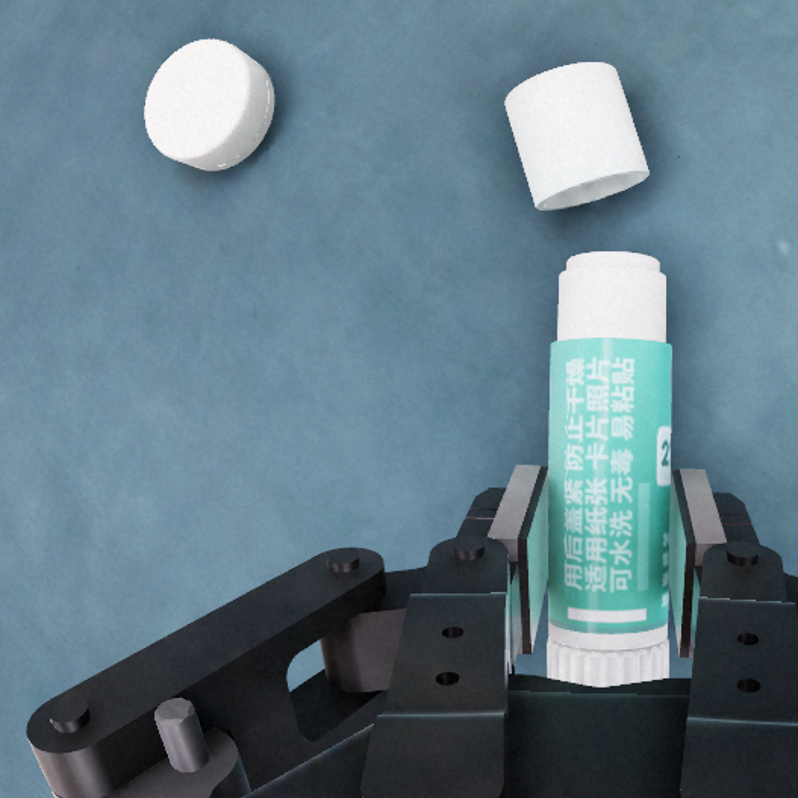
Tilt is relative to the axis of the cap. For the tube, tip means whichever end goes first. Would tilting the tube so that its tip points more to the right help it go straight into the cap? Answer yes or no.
no
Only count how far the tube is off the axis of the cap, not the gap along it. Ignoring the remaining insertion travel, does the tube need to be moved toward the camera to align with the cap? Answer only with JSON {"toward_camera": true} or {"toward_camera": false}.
{"toward_camera": false}
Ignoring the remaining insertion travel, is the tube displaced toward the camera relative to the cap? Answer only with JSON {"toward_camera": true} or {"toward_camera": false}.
{"toward_camera": true}
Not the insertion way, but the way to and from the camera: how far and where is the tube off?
7.4 mm too close to the camera
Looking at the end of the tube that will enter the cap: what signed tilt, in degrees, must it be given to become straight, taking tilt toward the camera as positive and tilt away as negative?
9°
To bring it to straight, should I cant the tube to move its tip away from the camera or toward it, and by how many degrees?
Tip toward the camera, 9°
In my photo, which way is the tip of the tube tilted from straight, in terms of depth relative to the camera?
Away from the camera
